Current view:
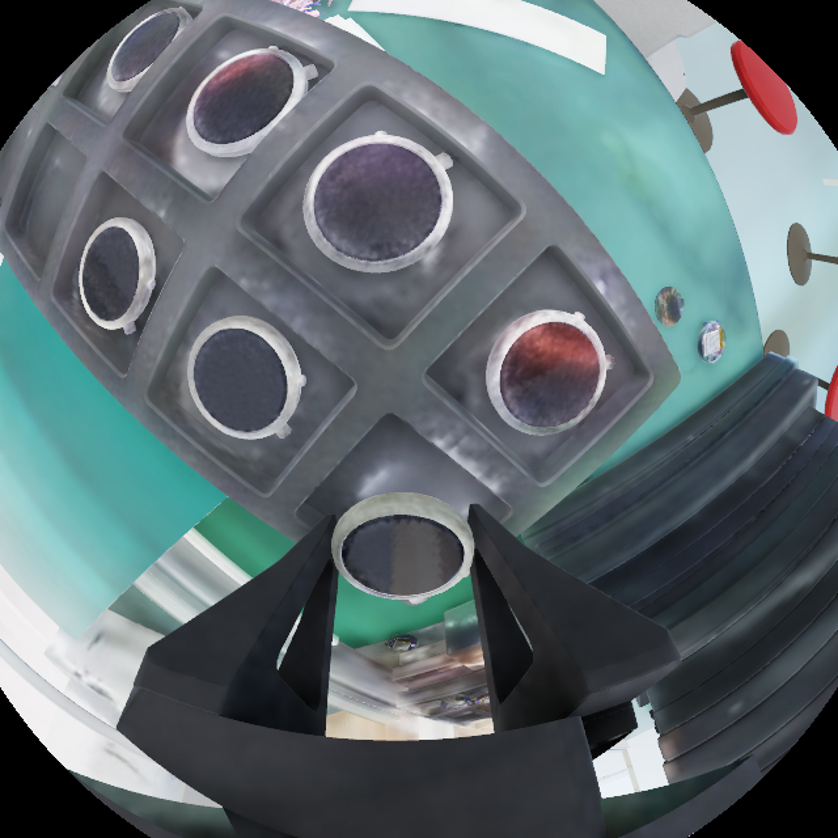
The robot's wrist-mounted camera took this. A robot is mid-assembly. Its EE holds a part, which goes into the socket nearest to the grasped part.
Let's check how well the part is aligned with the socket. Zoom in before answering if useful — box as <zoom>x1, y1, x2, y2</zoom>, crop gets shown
<zoom>260, 300, 630, 670</zoom>
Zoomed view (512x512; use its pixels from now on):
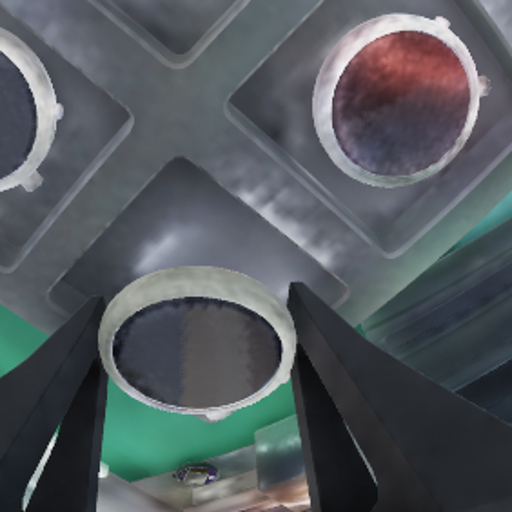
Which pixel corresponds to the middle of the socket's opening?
(196, 300)
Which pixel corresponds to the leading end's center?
(197, 336)
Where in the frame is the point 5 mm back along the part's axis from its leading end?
(197, 351)
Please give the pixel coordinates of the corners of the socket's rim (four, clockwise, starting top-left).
(178, 149), (355, 292), (210, 399), (40, 299)
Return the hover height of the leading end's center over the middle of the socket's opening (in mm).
19.4
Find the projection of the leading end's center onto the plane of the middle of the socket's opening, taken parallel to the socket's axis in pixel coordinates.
(197, 286)
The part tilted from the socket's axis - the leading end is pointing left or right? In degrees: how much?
1° right
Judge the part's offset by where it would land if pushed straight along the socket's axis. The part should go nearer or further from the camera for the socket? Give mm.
Further, 5.1 mm.
